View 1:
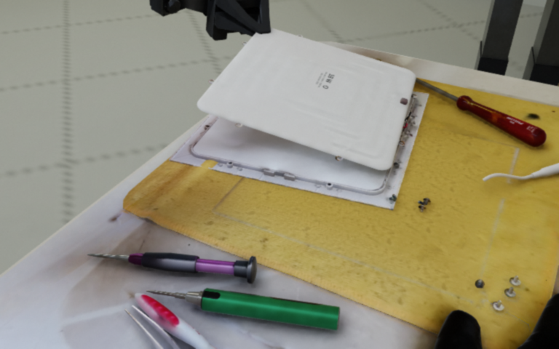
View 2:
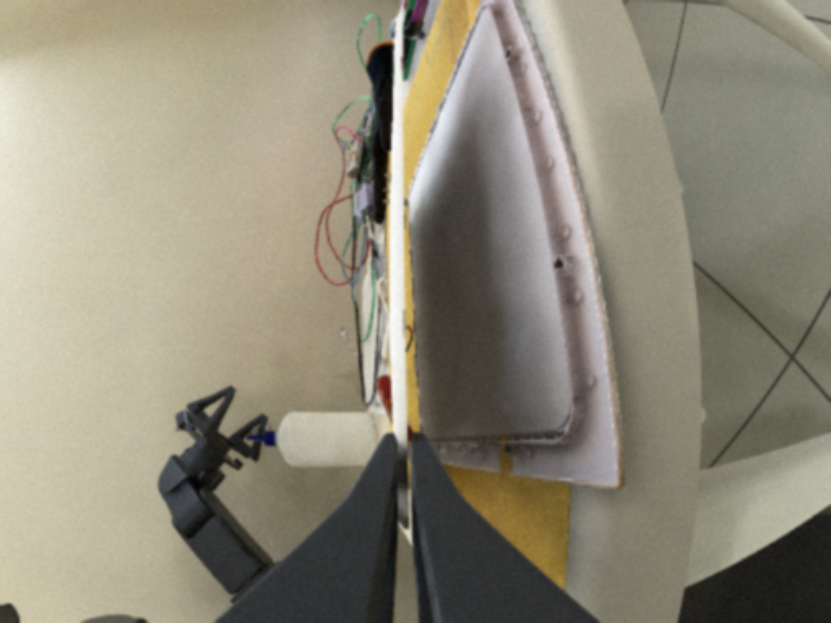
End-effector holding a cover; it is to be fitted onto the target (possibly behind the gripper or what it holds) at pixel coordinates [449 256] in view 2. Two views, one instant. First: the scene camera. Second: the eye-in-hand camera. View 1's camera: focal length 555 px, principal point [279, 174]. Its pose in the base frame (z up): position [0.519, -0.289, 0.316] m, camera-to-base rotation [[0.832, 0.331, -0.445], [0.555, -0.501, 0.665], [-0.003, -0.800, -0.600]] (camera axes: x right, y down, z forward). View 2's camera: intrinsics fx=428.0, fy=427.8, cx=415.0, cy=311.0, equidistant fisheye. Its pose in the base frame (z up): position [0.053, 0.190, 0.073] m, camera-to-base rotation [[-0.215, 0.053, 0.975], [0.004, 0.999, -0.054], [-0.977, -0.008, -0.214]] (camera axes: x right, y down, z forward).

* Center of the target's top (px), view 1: [311, 121]
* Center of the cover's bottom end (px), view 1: [316, 89]
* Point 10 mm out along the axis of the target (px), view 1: [312, 113]
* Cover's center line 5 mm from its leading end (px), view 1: [317, 85]
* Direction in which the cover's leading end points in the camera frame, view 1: [-0.15, 0.73, 0.67]
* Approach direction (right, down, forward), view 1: [0.00, 0.80, 0.60]
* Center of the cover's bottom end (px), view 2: [403, 292]
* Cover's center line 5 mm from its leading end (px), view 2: [393, 292]
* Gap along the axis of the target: 26.5 mm
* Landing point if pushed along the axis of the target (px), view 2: [454, 293]
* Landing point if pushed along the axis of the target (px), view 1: [315, 111]

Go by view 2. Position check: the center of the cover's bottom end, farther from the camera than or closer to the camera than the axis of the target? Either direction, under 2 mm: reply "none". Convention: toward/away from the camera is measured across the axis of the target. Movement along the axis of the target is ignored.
Closer

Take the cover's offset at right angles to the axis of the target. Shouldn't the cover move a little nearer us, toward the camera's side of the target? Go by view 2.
No

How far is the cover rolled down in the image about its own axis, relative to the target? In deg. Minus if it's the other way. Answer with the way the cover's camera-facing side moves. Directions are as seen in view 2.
-1

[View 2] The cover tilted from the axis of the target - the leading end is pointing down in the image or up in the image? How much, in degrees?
2° up

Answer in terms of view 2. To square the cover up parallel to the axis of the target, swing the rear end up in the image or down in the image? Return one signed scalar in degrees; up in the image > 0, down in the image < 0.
2

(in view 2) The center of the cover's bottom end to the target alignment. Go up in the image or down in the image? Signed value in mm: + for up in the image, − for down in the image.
19.0

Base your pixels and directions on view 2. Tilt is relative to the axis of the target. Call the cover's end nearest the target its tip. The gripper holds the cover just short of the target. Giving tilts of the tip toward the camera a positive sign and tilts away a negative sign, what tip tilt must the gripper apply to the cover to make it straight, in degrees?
-10°

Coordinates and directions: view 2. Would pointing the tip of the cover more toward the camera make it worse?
Yes
